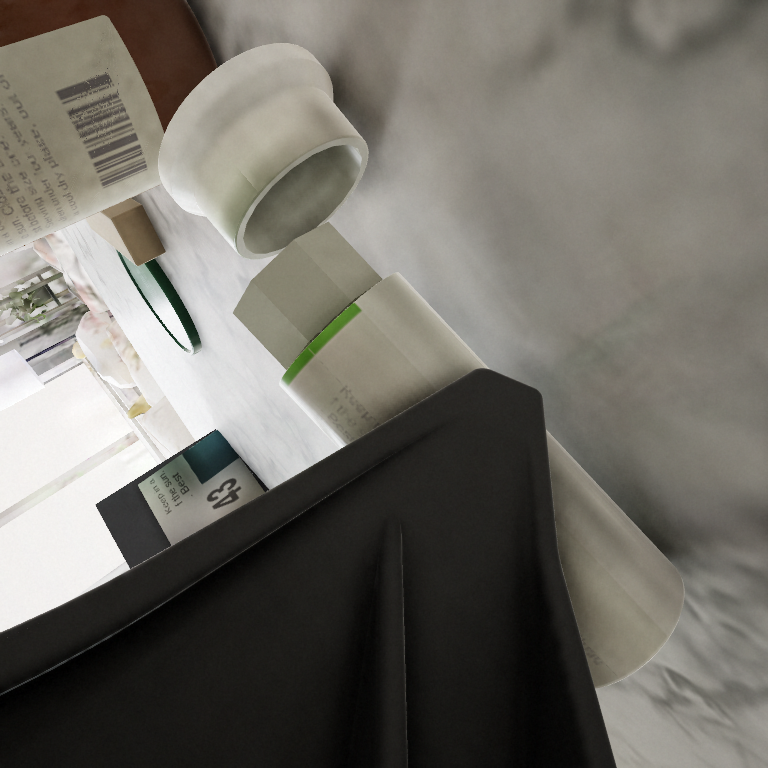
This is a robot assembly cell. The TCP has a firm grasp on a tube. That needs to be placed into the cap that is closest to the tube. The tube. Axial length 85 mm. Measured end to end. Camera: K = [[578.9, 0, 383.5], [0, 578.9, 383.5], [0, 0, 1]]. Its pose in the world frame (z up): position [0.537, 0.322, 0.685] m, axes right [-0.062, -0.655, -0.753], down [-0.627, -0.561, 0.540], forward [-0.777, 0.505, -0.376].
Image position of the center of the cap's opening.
(304, 202)

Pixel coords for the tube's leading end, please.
(285, 271)

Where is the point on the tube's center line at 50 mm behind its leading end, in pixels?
(479, 479)

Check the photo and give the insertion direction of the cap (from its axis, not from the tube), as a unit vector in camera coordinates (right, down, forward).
[-0.63, -0.77, 0.08]

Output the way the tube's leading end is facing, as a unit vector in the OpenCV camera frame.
[-0.68, -0.73, -0.01]

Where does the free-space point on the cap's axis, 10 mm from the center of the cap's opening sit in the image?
(340, 246)

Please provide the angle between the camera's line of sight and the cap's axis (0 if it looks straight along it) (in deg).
68 degrees

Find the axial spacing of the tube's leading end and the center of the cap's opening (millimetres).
6.4 mm

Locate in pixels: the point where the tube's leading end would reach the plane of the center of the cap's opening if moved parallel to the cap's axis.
(262, 244)

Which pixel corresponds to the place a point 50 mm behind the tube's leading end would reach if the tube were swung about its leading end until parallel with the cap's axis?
(468, 495)

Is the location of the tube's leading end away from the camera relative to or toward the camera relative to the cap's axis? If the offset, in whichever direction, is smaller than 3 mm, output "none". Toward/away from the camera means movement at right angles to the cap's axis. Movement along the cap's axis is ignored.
none

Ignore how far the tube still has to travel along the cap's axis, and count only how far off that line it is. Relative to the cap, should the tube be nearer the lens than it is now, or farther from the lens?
Nearer

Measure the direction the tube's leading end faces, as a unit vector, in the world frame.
[0.50, 0.85, 0.12]

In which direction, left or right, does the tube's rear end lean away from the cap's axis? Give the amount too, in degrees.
right, 4 degrees

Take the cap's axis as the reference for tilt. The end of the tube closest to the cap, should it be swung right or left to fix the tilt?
It should be swung right.

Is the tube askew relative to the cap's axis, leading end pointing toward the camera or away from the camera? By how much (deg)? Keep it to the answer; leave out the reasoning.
toward, 5 degrees

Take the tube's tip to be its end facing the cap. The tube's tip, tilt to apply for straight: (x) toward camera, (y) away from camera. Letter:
y

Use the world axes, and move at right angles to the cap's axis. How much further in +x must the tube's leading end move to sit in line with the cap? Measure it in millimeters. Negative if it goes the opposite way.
5.6

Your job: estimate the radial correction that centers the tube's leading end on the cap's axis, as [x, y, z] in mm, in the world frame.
[5.6, -2.7, -8.4]
